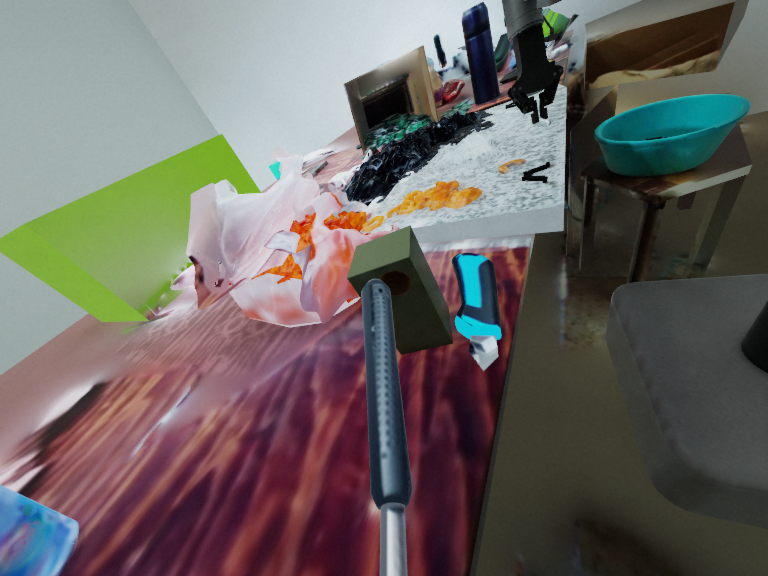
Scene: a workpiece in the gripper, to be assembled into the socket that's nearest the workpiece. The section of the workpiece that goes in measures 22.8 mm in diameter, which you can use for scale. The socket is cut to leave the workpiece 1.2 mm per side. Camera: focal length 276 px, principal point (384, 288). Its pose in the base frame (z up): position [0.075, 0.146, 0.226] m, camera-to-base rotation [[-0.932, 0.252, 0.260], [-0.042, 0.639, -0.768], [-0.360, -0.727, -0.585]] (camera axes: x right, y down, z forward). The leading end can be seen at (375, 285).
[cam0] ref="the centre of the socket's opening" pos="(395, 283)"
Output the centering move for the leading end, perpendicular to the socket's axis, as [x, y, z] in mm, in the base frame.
[-14.9, 0.7, -5.5]
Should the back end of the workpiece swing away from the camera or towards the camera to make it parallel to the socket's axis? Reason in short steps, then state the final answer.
If it were straight, the workpiece would be seen about 41° from end-on
It's seen about 37° from end-on
Its back end leans 41 - 37 = 4° towards the camera, so its leading end points away from the camera
Final answer: away
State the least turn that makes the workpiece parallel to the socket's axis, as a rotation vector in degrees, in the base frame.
[0, 0, -8]
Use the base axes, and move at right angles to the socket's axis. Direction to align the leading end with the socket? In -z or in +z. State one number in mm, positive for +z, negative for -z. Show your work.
Move right ≈ 15.8 mm, along [-0.89, 0.04, -0.45]
Move away from the camera ≈ -1.8 mm, along [0.45, -0.02, -0.89]
z: 15.8 × -0.45 + -1.8 × -0.89 = -5.5 mm
Final answer: -5.5
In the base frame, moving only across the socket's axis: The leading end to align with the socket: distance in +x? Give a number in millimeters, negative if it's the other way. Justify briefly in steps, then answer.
Move right ≈ 15.8 mm, along [-0.89, 0.04, -0.45]
Move away from the camera ≈ -1.8 mm, along [0.45, -0.02, -0.89]
x: 15.8 × -0.89 + -1.8 × 0.45 = -14.9 mm
Final answer: -14.9
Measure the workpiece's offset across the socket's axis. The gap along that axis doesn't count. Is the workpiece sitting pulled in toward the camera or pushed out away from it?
Pushed out away from the camera, 1.8 mm.
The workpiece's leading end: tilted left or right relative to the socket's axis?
left
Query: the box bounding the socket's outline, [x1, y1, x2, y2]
[379, 271, 410, 295]
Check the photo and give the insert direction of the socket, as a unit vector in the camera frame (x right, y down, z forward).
[0.09, -0.65, 0.75]
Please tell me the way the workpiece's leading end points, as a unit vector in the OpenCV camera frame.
[-0.05, -0.61, 0.79]
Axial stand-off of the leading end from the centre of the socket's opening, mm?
3.4 mm
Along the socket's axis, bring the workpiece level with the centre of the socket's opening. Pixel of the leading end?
(375, 282)
